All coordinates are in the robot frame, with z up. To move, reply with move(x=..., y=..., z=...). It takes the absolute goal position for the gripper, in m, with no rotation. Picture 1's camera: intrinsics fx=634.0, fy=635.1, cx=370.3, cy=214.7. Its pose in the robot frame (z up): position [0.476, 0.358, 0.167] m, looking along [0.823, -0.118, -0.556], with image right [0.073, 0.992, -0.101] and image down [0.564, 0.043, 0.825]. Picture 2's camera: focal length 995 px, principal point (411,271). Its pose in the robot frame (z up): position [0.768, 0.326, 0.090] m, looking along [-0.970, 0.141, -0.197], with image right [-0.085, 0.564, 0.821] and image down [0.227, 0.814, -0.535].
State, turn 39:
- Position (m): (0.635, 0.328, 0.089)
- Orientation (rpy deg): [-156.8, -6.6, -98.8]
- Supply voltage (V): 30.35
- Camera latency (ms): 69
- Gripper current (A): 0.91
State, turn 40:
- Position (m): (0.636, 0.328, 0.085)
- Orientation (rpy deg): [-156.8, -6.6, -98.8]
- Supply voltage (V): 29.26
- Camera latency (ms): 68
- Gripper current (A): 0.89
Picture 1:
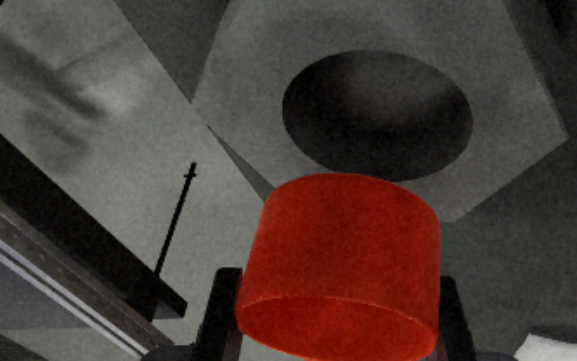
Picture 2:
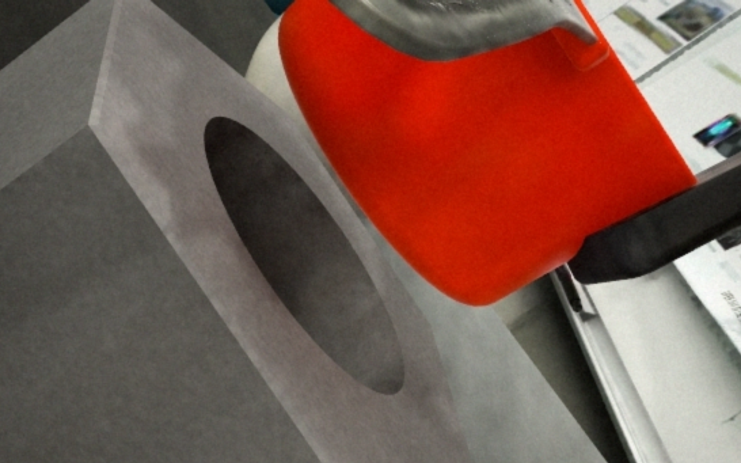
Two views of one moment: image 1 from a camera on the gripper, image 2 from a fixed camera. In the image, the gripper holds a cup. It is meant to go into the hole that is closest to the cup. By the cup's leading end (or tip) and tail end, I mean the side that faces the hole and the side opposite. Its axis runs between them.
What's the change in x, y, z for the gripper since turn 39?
(0.001, 0.000, -0.004)
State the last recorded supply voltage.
29.26 V
